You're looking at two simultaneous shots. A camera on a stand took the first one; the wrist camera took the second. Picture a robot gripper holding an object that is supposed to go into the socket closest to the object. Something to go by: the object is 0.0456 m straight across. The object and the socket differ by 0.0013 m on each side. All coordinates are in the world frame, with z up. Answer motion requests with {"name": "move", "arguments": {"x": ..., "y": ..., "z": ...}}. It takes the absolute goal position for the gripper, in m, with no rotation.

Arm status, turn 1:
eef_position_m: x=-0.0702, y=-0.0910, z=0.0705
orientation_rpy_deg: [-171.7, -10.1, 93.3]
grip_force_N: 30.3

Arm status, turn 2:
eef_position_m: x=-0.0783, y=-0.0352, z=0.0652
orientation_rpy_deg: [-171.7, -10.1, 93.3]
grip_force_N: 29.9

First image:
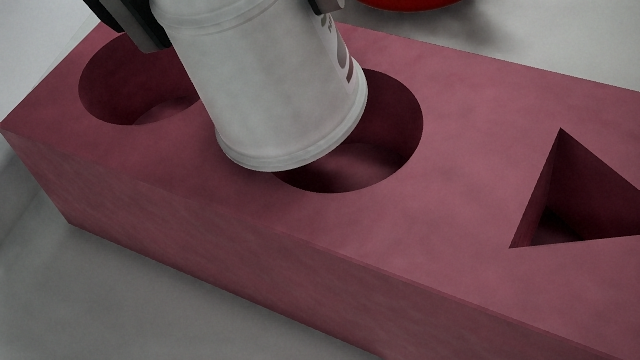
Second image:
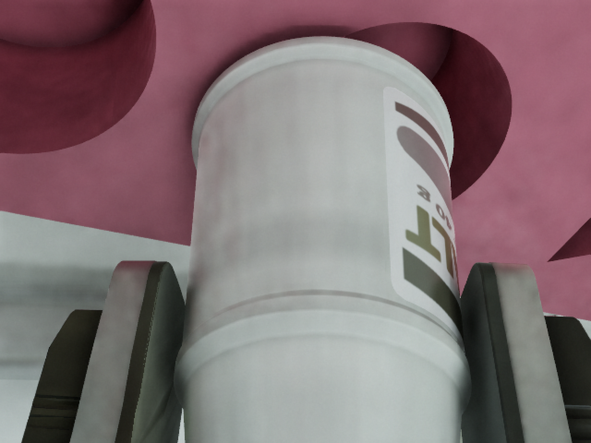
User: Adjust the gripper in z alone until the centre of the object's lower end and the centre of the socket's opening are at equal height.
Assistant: {"name": "move", "arguments": {"x": -0.0783, "y": -0.0352, "z": 0.0604}}

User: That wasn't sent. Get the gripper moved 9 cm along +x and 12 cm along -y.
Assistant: {"name": "move", "arguments": {"x": 0.0117, "y": -0.1552, "z": 0.0652}}

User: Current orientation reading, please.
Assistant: [-171.7, -10.1, 93.3]
